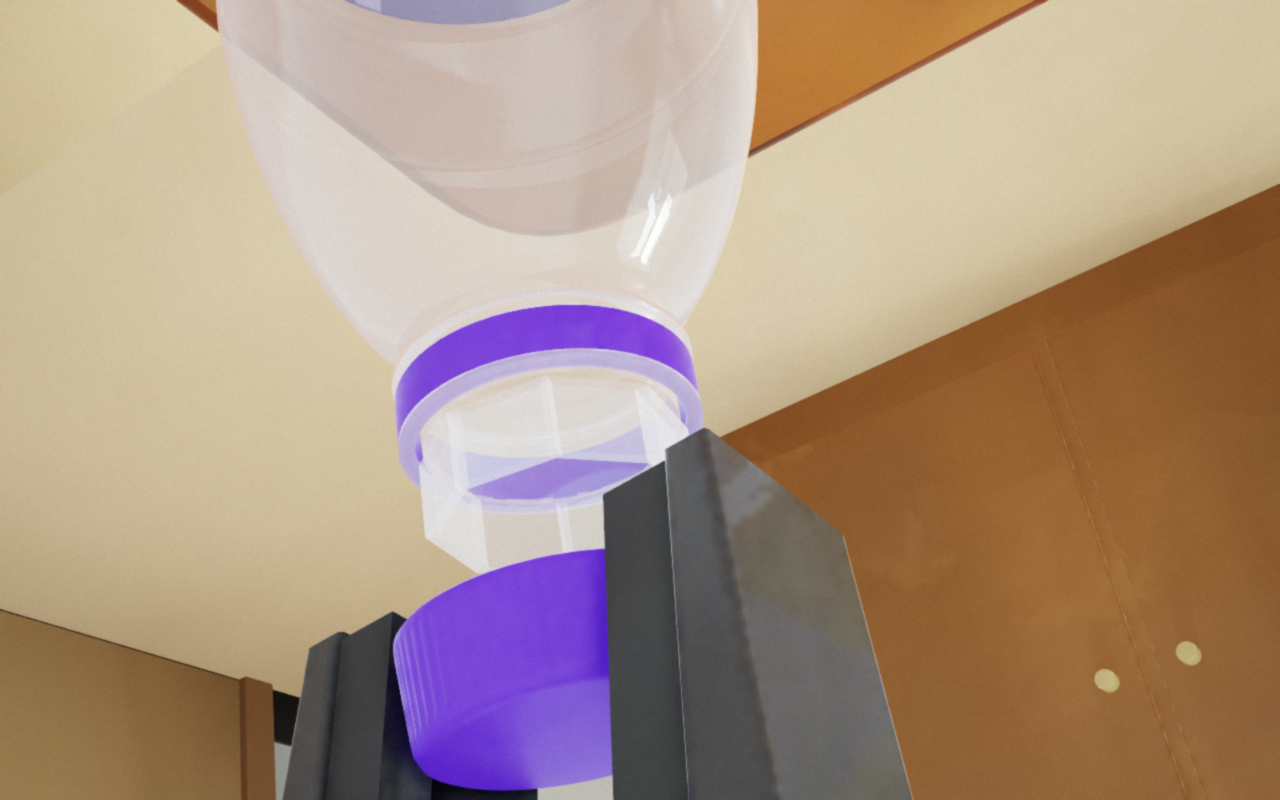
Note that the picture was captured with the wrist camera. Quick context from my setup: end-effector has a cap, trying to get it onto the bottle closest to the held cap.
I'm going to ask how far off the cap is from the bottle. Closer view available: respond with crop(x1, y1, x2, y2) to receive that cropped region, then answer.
crop(250, 230, 820, 800)
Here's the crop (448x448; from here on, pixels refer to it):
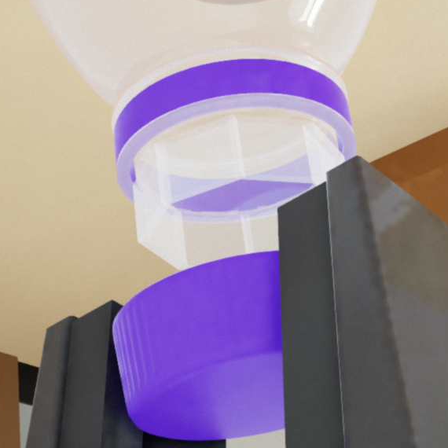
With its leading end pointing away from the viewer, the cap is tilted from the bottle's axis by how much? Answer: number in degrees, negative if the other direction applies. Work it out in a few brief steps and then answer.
If it were straight, the cap would be seen about 67° from end-on
It's seen about 68° from end-on
Its back end leans 68 - 67 = 1° away from the viewer, so its leading end points toward the viewer
So: -1
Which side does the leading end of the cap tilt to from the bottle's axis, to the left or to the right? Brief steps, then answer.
Leading end at x=242, y=308
10 mm back along its center line: x=257, y=383
If it were straight, that would be at x=253, y=384
The difference has a component of 4.1 px to the right
At about 8.26 px/mm, that's 4.1 / 8.26 = 0.5 mm
Its back end leans asin(0.5 / 10) = 3° that way, so its leading end points to the left
So: left
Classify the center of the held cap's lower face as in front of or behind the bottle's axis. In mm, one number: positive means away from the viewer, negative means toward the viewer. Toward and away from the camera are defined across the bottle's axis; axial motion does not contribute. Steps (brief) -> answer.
Leading end at x=242, y=308, bottle at x=246, y=226
Gap along the axis ≈ 8.8 mm
Pushed straight on, it lands at x=234, y=245
Its miss has a component of 17.3 px away from the viewer
Scale that way ≈ 3.49 px/mm
Offset = 17.3 / 3.49 = 5.0 mm
So: 5.0
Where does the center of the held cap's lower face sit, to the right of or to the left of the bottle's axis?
left
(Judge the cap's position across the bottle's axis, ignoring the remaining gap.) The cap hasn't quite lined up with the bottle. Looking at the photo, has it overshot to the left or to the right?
It has overshot to the left.
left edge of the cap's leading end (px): x=113, y=333
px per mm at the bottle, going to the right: 8.0
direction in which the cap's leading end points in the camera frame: [-0.20, -0.85, 0.49]
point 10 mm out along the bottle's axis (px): x=257, y=299
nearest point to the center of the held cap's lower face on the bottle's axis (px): x=255, y=290
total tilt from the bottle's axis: 3°
